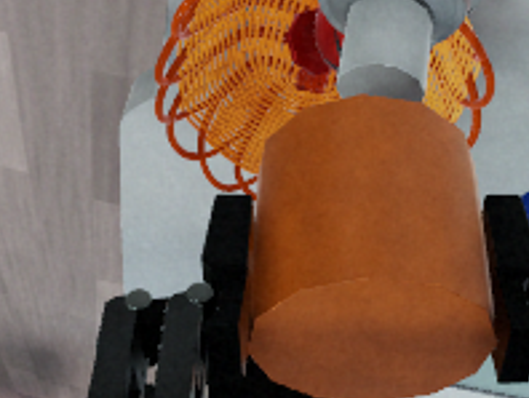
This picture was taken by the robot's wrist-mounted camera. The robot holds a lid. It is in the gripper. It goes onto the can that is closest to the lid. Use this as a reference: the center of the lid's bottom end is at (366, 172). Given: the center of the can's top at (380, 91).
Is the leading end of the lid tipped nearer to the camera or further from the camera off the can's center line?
further

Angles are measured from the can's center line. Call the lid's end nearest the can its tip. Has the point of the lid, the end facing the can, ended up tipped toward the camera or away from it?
Away from it

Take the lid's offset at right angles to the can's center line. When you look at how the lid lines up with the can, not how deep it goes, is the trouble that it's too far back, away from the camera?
Yes

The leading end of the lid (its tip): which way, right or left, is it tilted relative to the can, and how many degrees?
Left, 8°

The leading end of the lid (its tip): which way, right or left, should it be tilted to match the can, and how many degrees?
Right, 8°

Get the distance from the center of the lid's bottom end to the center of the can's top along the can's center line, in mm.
17 mm

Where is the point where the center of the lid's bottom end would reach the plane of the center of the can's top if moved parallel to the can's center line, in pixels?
(376, 101)
